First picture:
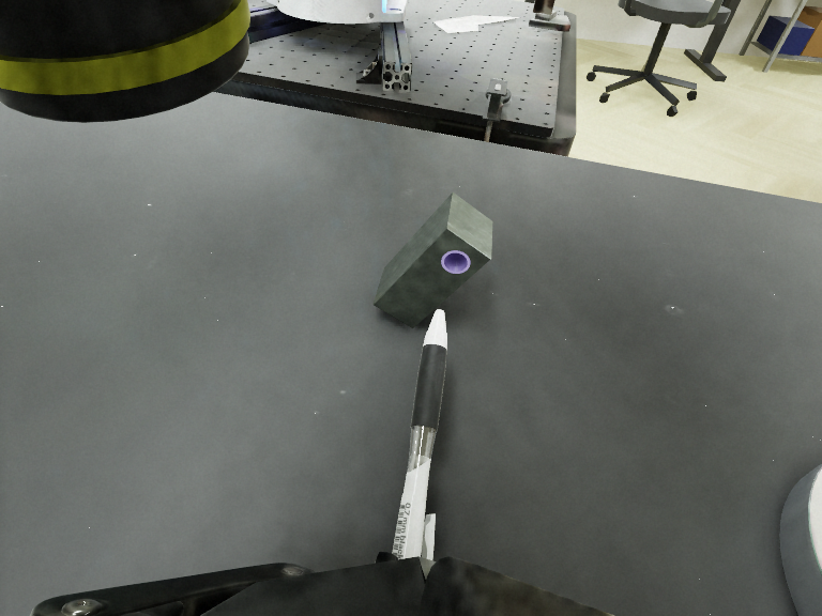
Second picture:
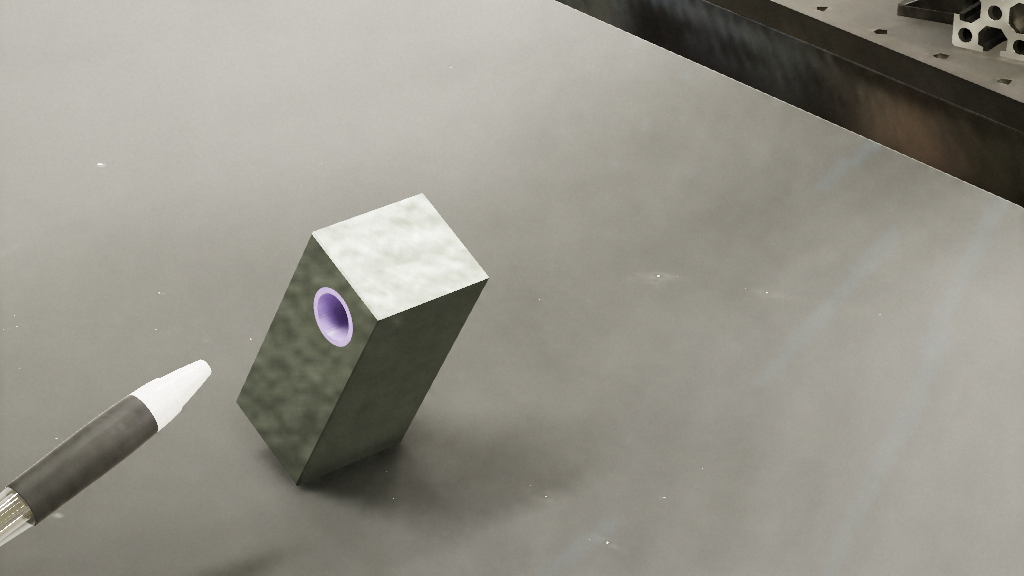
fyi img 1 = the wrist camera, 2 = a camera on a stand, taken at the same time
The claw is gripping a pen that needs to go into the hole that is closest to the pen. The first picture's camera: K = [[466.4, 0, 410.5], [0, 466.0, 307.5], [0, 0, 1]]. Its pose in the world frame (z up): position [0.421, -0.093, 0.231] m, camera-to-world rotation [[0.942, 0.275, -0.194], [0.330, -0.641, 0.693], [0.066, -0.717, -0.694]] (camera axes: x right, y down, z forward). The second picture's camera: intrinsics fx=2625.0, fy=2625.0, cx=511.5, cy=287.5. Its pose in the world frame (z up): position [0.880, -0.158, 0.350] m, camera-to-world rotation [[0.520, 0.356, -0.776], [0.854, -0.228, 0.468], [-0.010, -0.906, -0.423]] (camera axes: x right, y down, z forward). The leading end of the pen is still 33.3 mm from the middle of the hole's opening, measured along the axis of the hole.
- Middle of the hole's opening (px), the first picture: (455, 262)
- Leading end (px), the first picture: (439, 311)
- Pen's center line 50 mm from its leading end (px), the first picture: (424, 421)
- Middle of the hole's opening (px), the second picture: (333, 317)
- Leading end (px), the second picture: (205, 366)
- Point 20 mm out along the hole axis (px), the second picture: (263, 343)
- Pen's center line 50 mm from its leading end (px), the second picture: (31, 497)
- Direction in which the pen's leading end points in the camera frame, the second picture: [0.70, -0.55, 0.46]
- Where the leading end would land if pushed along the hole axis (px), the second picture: (322, 322)
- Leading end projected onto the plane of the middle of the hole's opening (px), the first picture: (446, 265)
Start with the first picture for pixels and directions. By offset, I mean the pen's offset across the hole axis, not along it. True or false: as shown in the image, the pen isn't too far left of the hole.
False
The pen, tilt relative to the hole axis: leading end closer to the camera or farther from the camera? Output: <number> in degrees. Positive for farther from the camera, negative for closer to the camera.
-17
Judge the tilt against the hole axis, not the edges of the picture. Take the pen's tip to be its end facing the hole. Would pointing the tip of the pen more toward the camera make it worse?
Yes
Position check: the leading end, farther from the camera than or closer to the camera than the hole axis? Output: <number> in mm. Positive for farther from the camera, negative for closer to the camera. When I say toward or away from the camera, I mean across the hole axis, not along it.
+2.7
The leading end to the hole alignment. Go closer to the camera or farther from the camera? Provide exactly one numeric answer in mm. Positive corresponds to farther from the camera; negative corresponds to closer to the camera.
-2.7
